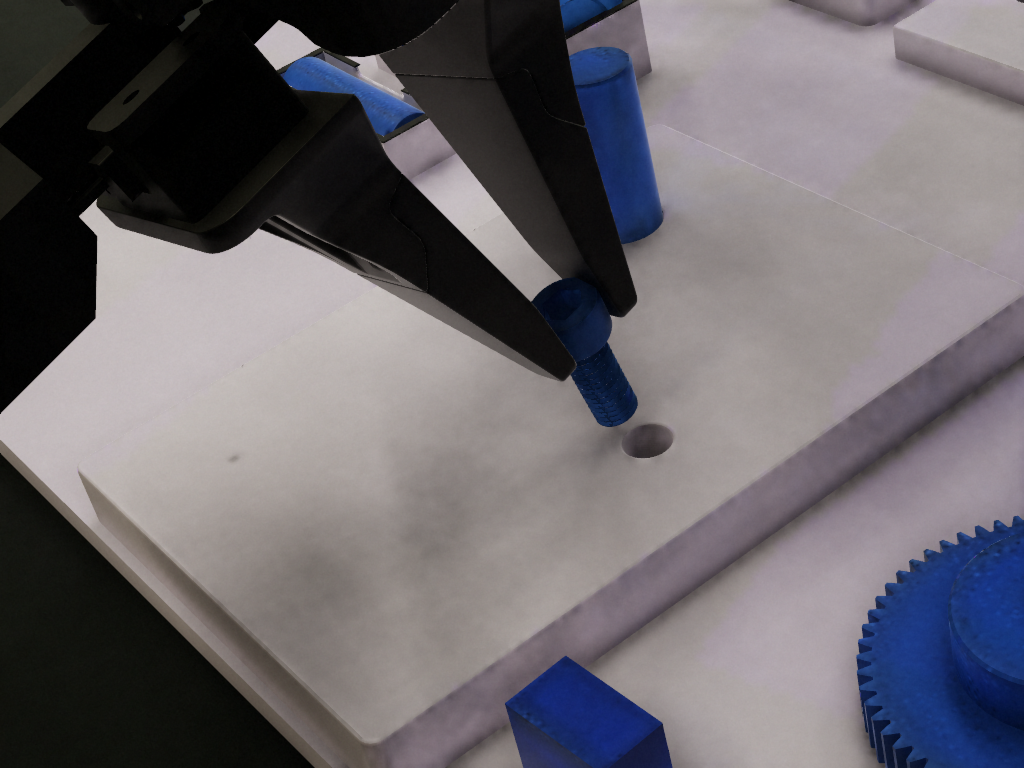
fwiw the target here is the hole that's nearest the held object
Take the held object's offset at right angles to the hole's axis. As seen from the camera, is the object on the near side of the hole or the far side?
far
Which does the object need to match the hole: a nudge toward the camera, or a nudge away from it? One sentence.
It needs a nudge toward the camera.
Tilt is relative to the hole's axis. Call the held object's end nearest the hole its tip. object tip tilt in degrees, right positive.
11
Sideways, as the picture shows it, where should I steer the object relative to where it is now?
Further right
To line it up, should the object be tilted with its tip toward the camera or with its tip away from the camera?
Tilt it 8° with its tip toward the camera.
